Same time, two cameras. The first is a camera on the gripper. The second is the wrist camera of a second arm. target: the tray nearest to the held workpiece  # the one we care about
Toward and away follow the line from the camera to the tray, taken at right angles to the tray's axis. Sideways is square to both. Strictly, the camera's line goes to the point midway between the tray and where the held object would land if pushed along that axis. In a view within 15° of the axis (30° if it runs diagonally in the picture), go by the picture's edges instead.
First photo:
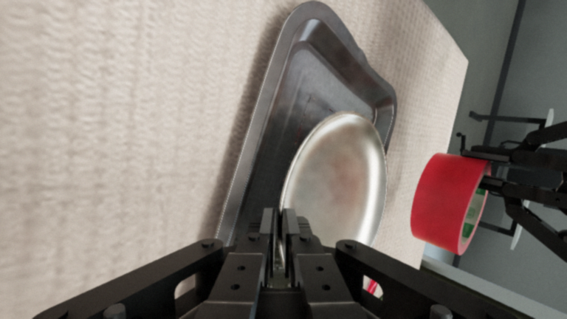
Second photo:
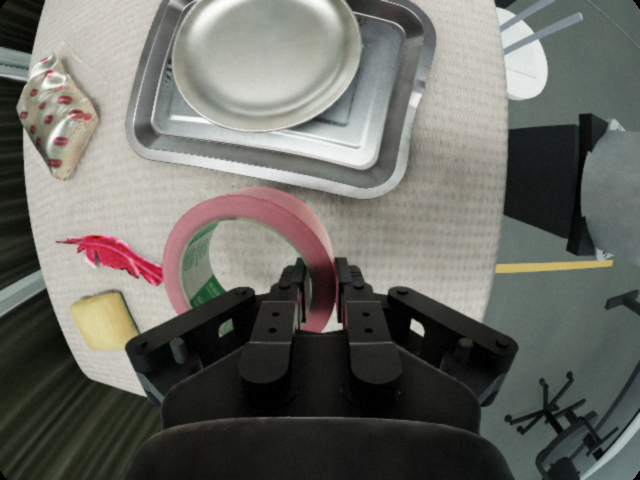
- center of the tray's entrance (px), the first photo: (321, 195)
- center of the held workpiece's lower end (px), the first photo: (332, 200)
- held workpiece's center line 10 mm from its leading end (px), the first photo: (343, 202)
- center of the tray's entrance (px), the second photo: (266, 62)
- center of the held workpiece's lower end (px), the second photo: (265, 47)
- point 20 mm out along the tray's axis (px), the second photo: (261, 54)
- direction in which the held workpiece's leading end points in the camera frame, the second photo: [-0.08, -0.28, 0.96]
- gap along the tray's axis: 16.6 mm
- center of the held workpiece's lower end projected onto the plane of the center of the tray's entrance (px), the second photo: (269, 54)
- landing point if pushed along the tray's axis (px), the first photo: (316, 193)
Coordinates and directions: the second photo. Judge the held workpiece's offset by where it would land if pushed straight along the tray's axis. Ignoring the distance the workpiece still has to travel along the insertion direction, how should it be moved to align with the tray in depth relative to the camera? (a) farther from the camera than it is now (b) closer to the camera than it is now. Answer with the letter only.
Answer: b
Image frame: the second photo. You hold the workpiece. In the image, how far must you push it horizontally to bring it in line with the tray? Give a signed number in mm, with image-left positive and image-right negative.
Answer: +4.8 mm
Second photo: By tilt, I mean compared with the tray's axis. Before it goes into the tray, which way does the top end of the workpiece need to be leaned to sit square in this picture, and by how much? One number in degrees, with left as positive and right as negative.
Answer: 5°
